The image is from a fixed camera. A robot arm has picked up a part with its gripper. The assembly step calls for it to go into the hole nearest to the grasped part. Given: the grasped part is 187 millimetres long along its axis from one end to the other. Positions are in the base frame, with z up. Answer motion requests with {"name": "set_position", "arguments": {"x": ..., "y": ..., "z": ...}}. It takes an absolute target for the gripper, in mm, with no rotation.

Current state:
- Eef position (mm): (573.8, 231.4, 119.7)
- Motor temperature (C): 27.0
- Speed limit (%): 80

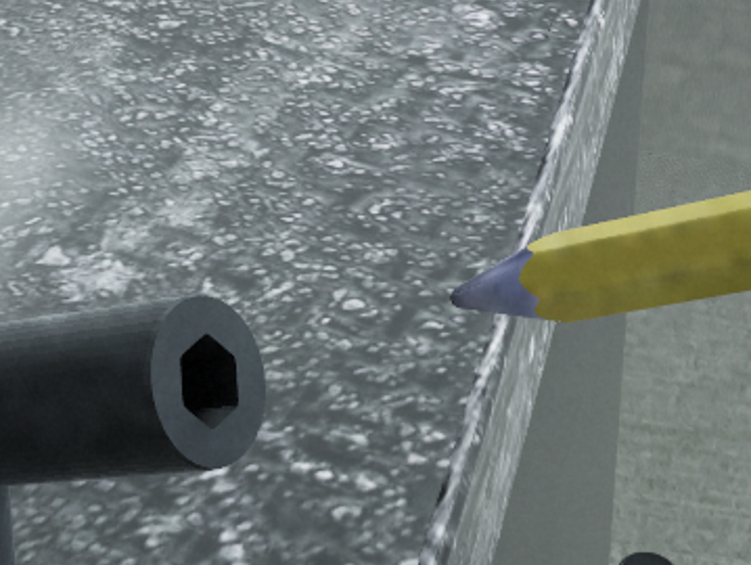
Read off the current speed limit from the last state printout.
80%
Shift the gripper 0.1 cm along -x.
{"name": "set_position", "arguments": {"x": 572.8, "y": 231.4, "z": 119.7}}
